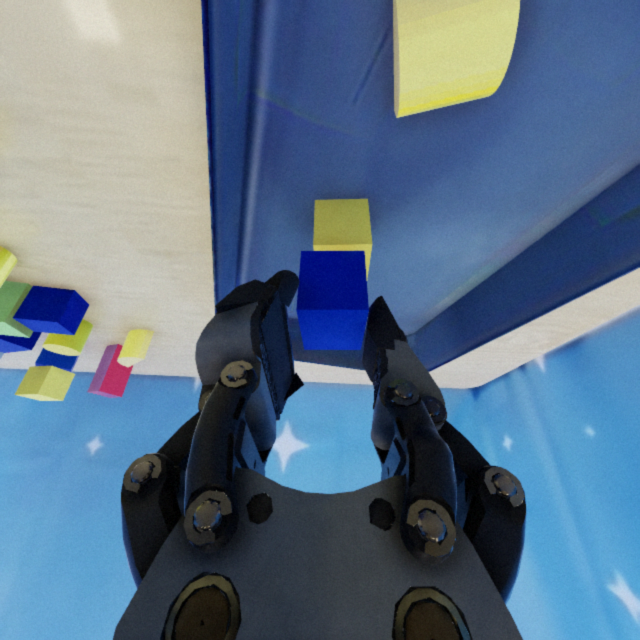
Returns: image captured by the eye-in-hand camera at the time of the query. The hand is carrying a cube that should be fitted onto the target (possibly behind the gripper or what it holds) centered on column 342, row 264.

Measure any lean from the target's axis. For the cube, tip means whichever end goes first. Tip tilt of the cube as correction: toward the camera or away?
As correction, the tip should be tilted 2° toward the camera.

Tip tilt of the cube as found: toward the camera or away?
As found, the tip is tilted 2° away from the camera.

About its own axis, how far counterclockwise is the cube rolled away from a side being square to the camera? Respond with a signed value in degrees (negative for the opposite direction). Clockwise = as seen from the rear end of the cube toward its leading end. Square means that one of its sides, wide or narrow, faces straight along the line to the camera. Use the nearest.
0

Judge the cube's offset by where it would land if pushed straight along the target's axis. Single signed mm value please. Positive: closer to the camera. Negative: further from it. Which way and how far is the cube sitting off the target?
3

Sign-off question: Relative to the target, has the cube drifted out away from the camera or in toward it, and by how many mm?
In toward the camera, 3 mm

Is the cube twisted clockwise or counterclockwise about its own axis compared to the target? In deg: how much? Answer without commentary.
1° clockwise

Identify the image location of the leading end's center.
(332, 277)

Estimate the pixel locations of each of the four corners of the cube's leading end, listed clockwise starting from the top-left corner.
(301, 251), (364, 250), (358, 298), (307, 298)

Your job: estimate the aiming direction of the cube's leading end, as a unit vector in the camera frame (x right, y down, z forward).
[0.03, -0.86, 0.51]

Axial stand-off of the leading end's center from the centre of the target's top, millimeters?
10 mm

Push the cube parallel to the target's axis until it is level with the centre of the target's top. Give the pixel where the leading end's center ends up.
(332, 260)

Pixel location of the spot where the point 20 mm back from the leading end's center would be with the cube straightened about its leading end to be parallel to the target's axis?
(332, 313)
